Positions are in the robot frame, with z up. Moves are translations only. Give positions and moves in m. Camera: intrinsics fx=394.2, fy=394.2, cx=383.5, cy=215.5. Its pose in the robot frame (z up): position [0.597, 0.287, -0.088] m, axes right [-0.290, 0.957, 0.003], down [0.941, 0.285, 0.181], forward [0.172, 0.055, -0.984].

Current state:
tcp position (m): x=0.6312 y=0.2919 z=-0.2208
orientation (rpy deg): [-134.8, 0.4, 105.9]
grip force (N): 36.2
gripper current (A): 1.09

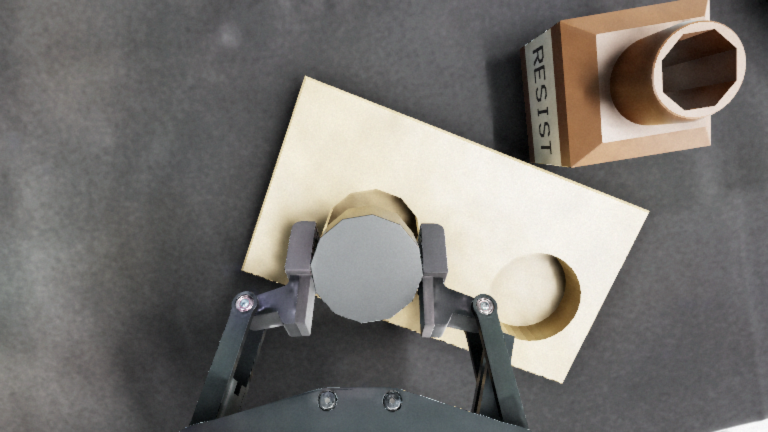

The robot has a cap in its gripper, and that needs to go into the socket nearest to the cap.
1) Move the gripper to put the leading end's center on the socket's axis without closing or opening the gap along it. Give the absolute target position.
x=0.6282 y=0.2919 z=-0.2208
